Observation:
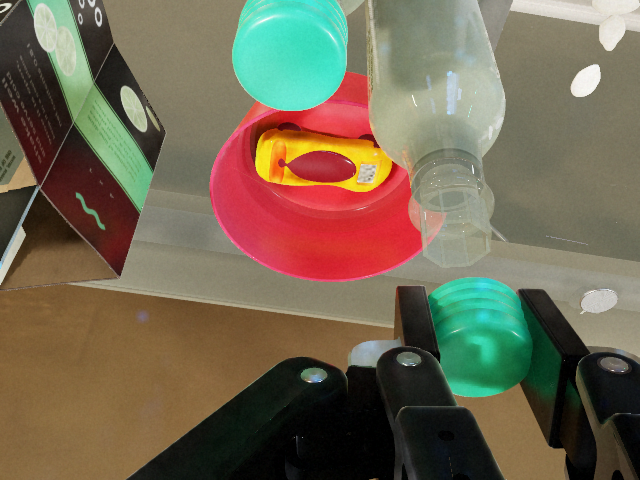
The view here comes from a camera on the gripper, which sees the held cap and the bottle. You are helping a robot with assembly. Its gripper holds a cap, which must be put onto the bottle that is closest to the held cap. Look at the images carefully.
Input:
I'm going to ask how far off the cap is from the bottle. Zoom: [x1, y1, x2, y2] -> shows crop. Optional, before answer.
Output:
[330, 170, 640, 480]
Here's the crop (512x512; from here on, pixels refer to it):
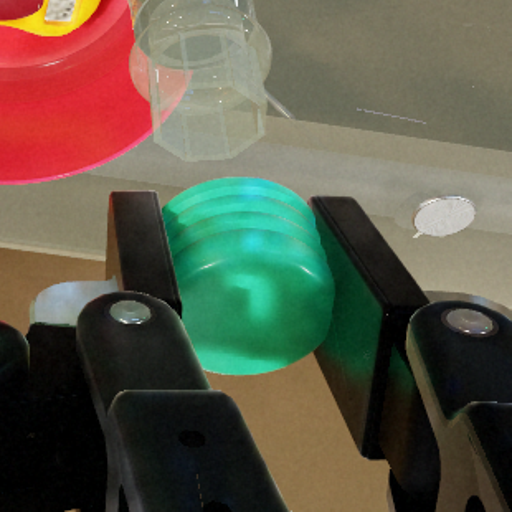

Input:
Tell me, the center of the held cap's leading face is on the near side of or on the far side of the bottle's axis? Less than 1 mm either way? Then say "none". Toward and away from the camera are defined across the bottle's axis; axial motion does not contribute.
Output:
near side

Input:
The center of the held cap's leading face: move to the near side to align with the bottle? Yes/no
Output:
no

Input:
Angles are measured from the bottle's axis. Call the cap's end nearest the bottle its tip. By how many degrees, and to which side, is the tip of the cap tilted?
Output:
2° to the left

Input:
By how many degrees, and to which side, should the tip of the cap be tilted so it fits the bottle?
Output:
2° to the right

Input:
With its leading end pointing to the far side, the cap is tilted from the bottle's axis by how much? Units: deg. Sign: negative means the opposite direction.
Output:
8

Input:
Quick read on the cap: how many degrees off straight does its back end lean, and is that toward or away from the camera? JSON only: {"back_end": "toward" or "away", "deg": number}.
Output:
{"back_end": "toward", "deg": 8}

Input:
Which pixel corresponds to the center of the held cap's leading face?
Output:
(230, 238)

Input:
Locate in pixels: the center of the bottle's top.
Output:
(209, 122)

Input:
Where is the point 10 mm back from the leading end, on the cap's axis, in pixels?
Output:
(240, 285)

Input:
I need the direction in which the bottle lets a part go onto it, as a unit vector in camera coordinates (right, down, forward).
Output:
[0.04, -0.70, 0.71]

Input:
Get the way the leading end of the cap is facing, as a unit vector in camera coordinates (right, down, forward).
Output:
[0.05, -0.59, 0.81]

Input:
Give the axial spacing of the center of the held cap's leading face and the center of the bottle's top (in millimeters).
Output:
27.4

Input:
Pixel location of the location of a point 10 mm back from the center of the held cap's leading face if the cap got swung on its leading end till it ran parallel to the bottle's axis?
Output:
(239, 291)

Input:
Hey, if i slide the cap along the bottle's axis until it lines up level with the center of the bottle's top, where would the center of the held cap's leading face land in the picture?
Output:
(210, 113)
